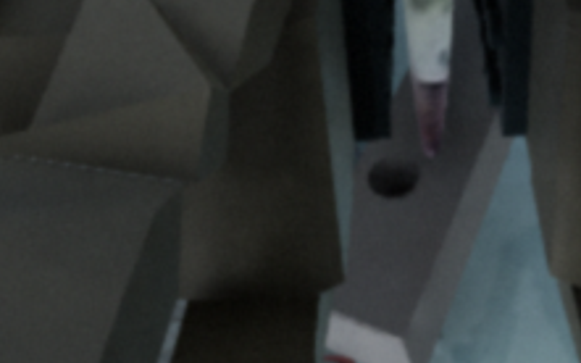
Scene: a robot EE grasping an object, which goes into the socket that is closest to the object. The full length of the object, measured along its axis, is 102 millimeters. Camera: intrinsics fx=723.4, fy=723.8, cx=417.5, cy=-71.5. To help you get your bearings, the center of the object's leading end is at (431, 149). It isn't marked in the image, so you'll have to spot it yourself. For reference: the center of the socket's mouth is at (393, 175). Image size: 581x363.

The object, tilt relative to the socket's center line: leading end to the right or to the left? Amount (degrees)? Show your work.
Leading end at (431, 149)
30 mm back along its center line: (429, 57)
If it were straight, that would be at (410, 56)
The difference has a component of 17.7 px to the right
At about 5.29 px/mm, that's 17.7 / 5.29 = 3.3 mm
Its tail end leans asin(3.3 / 30) = 6° that way, so its leading end points to the left
=> left, 6 deg

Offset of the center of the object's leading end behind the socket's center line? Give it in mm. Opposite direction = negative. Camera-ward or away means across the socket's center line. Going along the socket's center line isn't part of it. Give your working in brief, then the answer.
Leading end at (431, 149), socket at (393, 175)
Gap along the axis ≈ 3.5 mm
Pushed straight in, it lands at (433, 159)
Its miss has a component of 5.1 px away from the viewer
Scale that way ≈ 4.01 px/mm
Offset = 5.1 / 4.01 = 1.3 mm
=> 1.3
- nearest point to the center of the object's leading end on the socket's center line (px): (391, 166)
